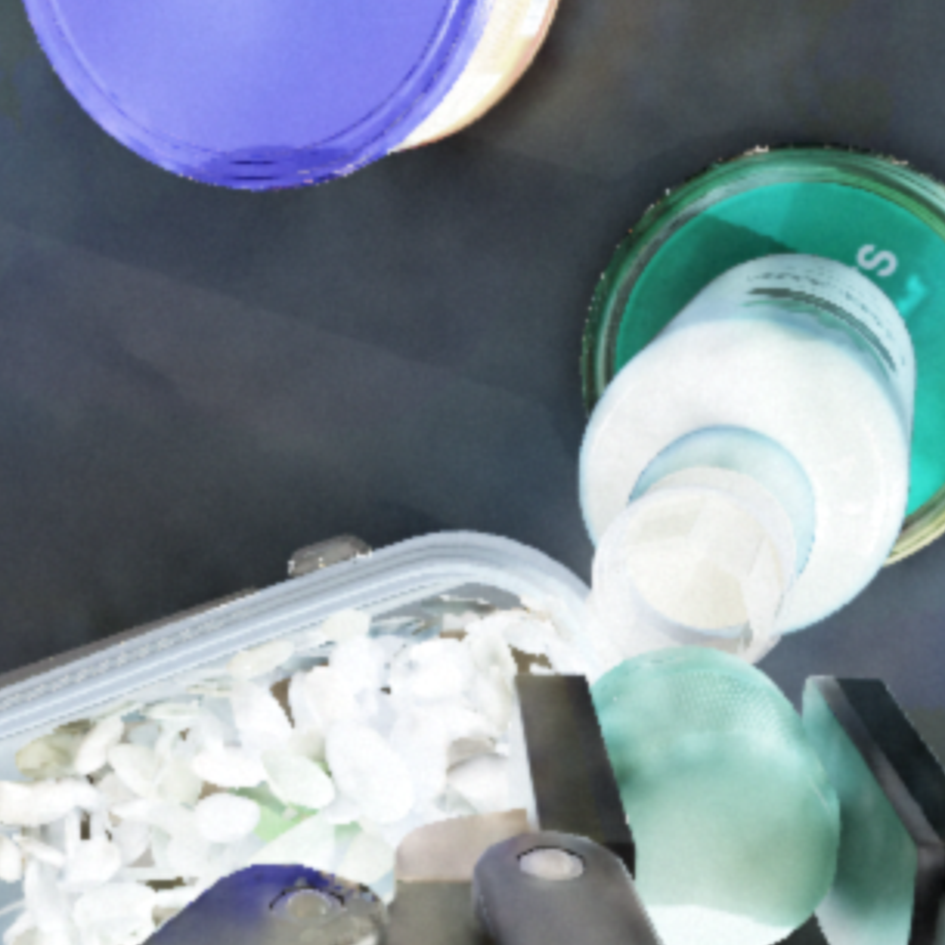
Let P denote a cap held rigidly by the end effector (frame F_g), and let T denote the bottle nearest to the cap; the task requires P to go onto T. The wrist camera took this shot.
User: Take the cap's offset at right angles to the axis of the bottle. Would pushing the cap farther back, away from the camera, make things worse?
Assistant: Yes
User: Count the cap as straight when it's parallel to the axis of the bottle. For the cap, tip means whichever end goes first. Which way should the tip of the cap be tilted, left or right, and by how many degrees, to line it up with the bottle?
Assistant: Right, 17.7 degrees
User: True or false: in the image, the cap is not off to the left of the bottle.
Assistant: True
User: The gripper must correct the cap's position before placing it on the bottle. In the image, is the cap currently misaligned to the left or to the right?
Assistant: To the right
